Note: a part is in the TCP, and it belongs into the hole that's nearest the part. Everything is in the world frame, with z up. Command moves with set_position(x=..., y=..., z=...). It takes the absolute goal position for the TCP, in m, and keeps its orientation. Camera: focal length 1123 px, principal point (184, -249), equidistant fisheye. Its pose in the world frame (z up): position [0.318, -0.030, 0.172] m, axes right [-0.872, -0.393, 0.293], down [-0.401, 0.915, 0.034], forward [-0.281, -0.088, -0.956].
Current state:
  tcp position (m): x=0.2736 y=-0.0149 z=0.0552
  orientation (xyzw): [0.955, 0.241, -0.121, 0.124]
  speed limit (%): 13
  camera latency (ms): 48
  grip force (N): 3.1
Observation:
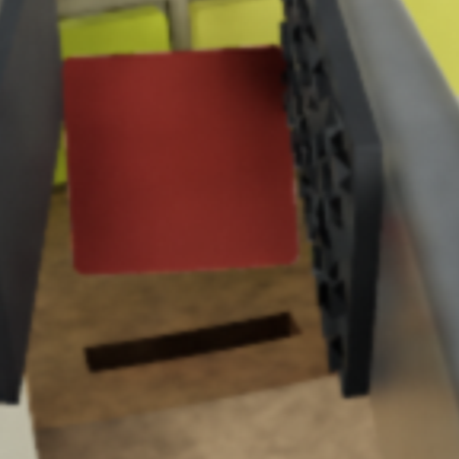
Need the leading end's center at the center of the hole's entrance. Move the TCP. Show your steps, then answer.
Now at x=0.2736 y=-0.0149 z=0.0552
Move by x=-0.0070 y=0.0110 z=-0.0036
x: 0.2736 - 0.0070 = 0.2666
y: -0.0149 + 0.0110 = -0.0039
z: 0.0552 - 0.0036 = 0.0516
Answer: set_position(x=0.2666, y=-0.0039, z=0.0516)

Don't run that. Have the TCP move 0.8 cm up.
set_position(x=0.2736, y=-0.0149, z=0.0632)

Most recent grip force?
3.1 N
